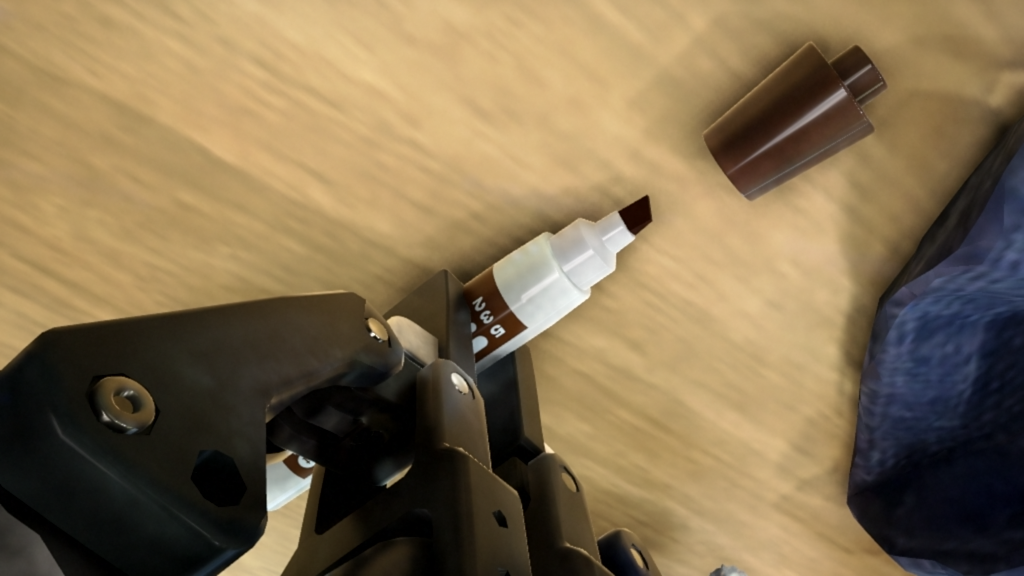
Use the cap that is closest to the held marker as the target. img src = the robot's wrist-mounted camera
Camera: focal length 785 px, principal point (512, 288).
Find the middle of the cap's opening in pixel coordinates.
(727, 167)
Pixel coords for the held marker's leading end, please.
(652, 202)
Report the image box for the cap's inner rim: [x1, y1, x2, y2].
[704, 136, 749, 199]
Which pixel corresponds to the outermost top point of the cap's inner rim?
(704, 136)
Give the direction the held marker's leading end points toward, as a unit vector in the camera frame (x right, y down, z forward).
[0.78, -0.54, -0.32]
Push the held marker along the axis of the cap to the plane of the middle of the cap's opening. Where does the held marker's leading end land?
(719, 154)
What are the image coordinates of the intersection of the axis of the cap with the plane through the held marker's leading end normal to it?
(659, 215)
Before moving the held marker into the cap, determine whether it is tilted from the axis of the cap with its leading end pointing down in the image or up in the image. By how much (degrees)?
down, 1 degree
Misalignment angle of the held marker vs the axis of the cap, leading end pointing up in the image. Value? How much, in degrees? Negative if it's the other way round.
-1
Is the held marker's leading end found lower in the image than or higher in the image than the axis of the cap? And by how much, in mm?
higher, 2.7 mm
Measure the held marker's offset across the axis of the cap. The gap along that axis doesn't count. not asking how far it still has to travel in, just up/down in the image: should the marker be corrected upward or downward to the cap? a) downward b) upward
a
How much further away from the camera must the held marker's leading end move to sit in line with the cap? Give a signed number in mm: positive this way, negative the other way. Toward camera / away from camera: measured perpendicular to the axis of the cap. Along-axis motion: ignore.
-1.9
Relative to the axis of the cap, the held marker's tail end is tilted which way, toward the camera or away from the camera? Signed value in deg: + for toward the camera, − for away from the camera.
+6
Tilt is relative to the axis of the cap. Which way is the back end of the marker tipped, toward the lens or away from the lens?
Toward the lens
